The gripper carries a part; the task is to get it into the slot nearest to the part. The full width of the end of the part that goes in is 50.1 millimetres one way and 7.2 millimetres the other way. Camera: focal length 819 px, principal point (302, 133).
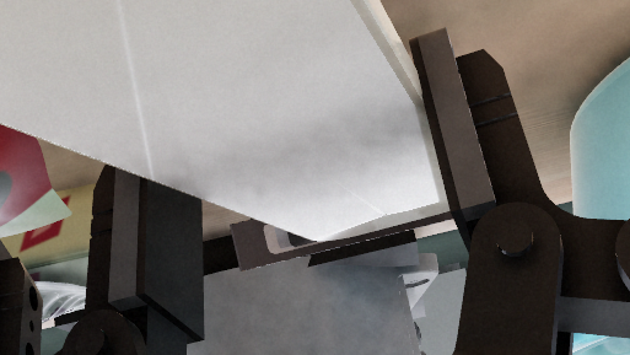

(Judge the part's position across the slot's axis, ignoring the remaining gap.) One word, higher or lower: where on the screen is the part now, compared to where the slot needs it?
higher

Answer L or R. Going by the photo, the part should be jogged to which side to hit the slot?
L

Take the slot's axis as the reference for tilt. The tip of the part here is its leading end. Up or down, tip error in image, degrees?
Down 7.4°

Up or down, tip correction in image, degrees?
Up 7.4°

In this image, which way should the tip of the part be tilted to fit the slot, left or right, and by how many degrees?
Left, 9.2 degrees
